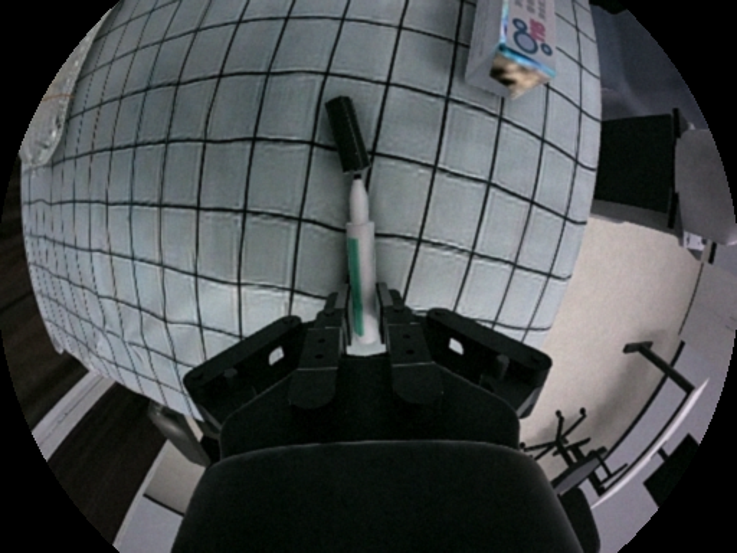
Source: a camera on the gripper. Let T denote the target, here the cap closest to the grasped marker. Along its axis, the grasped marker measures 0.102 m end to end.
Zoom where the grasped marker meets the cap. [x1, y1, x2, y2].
[260, 120, 410, 270]
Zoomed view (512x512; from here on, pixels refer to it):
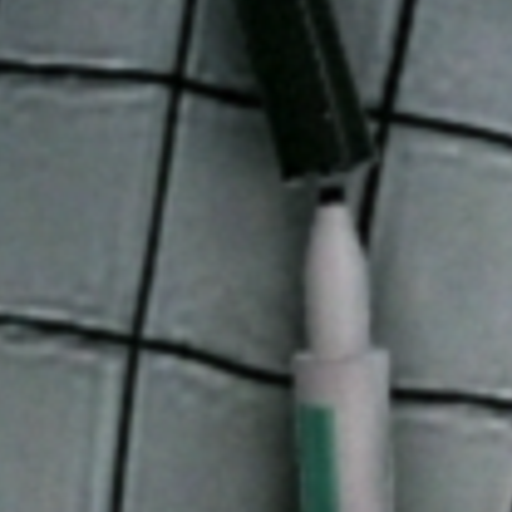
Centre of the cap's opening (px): (330, 173)
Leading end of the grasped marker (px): (330, 185)
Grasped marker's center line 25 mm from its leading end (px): (338, 339)
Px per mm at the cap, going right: 6.4
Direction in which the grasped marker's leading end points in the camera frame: [-0.05, -0.94, -0.34]
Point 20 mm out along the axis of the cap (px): (362, 292)
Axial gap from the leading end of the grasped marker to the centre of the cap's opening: 2 mm
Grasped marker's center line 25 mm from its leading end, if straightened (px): (370, 335)
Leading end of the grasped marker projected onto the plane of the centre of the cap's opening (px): (327, 174)
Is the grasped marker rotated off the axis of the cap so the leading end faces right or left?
Right
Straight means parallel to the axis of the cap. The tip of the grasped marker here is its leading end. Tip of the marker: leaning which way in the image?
Right
